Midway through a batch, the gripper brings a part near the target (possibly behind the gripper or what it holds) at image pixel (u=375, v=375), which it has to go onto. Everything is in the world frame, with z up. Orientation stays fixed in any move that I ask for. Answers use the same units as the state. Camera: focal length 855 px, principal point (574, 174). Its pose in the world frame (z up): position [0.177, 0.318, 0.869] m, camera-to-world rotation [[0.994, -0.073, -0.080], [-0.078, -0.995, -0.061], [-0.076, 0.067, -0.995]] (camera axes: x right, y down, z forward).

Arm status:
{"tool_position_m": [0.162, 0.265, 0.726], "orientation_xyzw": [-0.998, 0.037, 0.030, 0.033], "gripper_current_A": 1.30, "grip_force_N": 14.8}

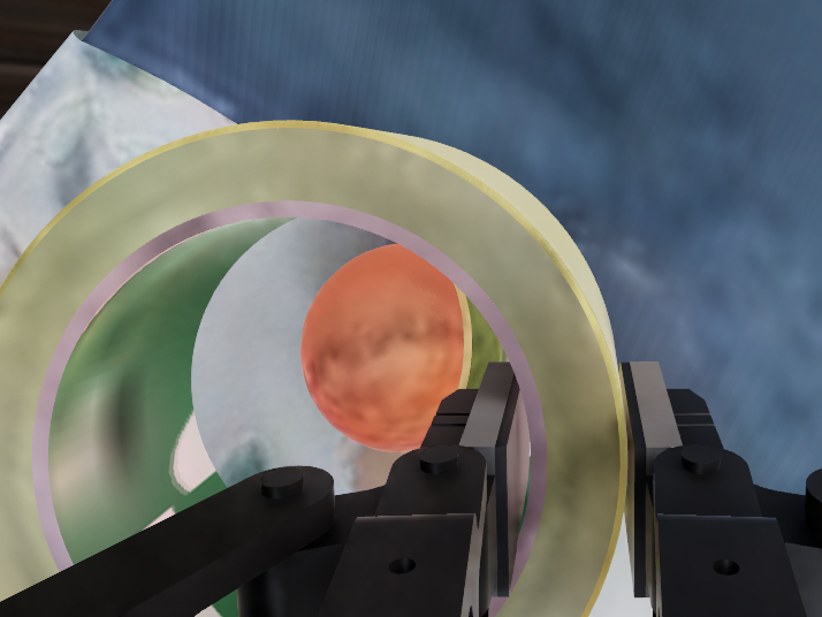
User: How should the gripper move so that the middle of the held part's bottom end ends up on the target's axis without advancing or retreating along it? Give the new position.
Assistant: [0.162, 0.265, 0.726]

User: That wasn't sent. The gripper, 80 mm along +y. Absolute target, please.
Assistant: [0.162, 0.345, 0.726]
